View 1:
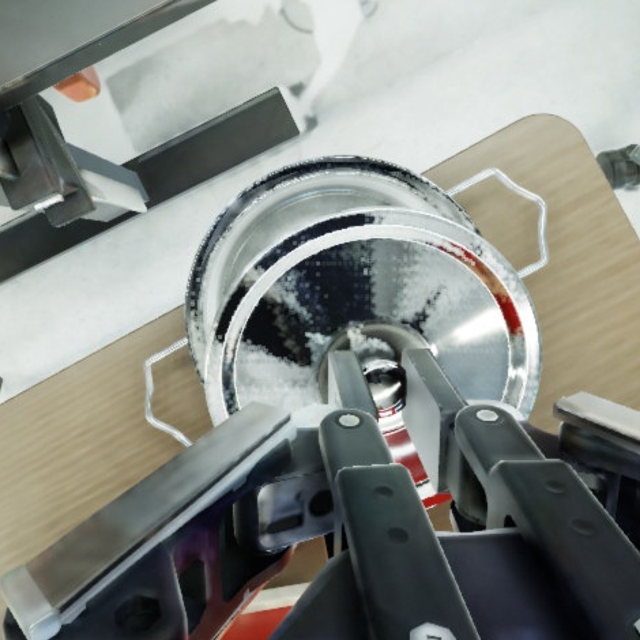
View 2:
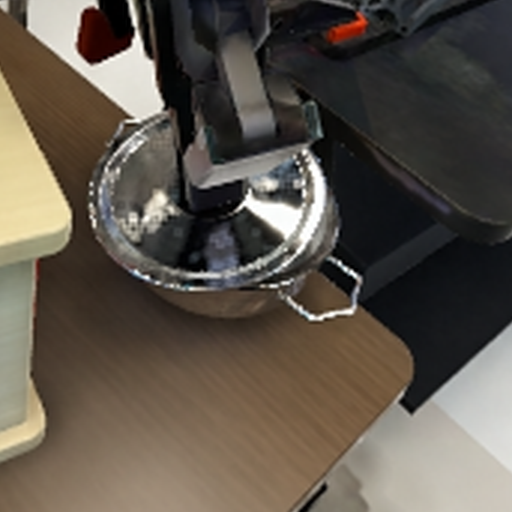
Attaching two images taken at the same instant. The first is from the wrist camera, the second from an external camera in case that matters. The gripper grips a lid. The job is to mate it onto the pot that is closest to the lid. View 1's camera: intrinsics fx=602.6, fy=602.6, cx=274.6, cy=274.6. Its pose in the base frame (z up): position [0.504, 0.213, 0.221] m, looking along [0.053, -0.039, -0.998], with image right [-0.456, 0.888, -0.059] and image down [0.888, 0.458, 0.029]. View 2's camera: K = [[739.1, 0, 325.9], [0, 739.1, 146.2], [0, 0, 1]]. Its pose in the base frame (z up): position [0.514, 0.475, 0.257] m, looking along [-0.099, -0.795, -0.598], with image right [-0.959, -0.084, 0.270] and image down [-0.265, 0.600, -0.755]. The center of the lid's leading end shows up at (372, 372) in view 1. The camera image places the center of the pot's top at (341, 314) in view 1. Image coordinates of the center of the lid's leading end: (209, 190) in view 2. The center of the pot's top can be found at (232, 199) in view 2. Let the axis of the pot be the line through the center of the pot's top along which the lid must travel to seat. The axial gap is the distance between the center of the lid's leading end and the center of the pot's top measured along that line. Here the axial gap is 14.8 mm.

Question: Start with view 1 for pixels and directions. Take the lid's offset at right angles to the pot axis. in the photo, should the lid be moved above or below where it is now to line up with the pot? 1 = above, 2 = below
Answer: 1

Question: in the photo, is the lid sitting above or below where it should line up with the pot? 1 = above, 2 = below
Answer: 2

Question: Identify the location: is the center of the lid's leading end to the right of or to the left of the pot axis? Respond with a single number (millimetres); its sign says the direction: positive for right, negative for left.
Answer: +8.5

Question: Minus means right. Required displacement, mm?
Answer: 8.5 mm

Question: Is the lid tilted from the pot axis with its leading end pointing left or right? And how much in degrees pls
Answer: 5° left

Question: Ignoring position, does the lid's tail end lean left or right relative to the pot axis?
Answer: right

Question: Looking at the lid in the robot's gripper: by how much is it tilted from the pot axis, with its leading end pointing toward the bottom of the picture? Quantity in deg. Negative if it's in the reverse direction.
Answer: -14

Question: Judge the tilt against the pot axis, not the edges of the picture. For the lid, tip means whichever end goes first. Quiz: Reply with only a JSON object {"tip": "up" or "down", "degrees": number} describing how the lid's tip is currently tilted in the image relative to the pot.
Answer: {"tip": "up", "degrees": 14}
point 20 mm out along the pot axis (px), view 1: (344, 321)
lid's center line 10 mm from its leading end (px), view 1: (379, 387)
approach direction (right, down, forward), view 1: [0.06, -0.03, 1.00]
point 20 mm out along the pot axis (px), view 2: (241, 165)
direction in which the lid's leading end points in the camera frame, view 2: [-0.08, 0.66, 0.75]
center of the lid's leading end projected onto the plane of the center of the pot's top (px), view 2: (203, 215)
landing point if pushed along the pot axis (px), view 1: (368, 363)

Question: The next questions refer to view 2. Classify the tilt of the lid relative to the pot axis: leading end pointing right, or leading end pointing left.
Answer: right

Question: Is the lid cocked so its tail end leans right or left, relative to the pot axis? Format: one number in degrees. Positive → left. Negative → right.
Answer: +10

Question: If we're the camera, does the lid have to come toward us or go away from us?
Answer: away from us

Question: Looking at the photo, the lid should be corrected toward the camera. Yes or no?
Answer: No
